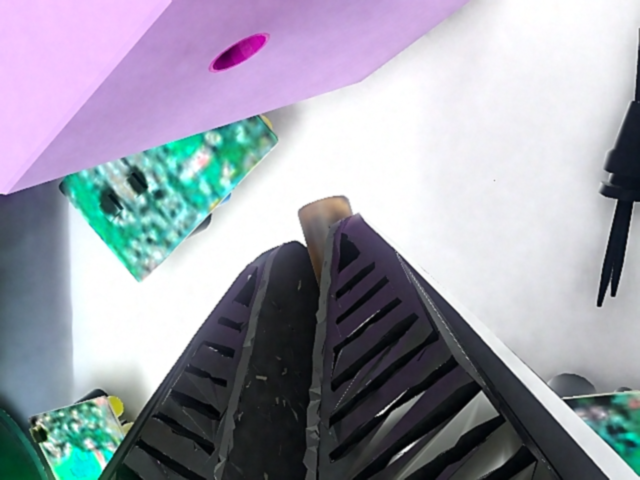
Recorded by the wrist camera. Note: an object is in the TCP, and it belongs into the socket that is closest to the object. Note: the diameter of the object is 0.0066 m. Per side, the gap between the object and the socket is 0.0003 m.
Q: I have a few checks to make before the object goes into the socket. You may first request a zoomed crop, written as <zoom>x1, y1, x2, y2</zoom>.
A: <zoom>60, 0, 360, 300</zoom>
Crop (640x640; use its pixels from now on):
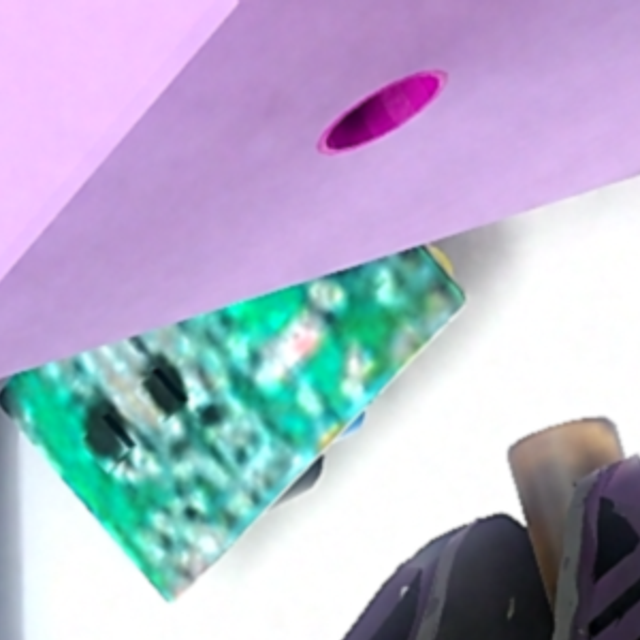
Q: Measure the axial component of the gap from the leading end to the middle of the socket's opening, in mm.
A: 20.6
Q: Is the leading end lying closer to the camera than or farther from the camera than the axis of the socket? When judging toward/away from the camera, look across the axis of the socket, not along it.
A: farther
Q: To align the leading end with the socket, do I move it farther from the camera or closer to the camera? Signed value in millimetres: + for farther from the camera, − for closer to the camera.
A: -2.2
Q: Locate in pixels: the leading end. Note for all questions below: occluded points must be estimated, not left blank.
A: [559, 436]
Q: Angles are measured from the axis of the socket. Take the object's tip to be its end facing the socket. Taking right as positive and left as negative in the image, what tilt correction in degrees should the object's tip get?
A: -13°
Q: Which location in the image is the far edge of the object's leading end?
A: [563, 447]
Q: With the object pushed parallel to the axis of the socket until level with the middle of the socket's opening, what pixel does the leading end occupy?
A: [380, 127]
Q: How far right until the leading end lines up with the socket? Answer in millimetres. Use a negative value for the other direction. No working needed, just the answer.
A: 0.5
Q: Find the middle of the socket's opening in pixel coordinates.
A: [382, 113]
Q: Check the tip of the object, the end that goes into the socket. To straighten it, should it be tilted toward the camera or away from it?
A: Toward the camera
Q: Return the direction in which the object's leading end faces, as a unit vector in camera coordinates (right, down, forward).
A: [-0.28, -0.95, 0.16]
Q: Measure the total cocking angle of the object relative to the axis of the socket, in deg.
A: 17
